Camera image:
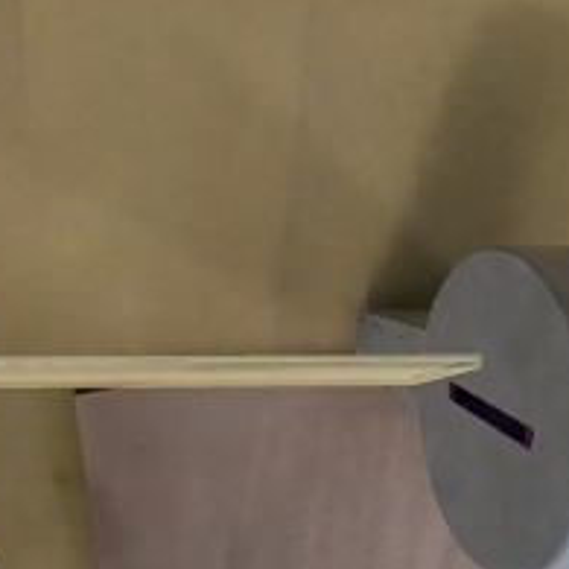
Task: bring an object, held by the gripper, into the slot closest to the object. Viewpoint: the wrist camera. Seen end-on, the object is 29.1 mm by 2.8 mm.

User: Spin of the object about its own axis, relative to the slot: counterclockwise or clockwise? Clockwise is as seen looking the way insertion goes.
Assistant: counterclockwise
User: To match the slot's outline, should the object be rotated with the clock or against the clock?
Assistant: with
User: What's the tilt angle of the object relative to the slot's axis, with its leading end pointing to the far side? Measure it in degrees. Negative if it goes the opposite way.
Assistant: 1
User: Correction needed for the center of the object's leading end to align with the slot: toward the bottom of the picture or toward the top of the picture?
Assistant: down
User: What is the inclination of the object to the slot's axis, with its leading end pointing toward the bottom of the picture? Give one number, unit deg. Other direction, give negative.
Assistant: 1
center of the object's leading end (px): (450, 370)
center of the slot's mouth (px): (486, 412)
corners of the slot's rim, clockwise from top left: (453, 383), (526, 426), (524, 445), (452, 400)
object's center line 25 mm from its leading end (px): (334, 370)
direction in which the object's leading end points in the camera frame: [0.99, 0.00, 0.17]
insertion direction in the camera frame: [0.99, -0.02, 0.15]
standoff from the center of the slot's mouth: 7 mm
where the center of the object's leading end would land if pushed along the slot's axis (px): (483, 369)
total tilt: 2°
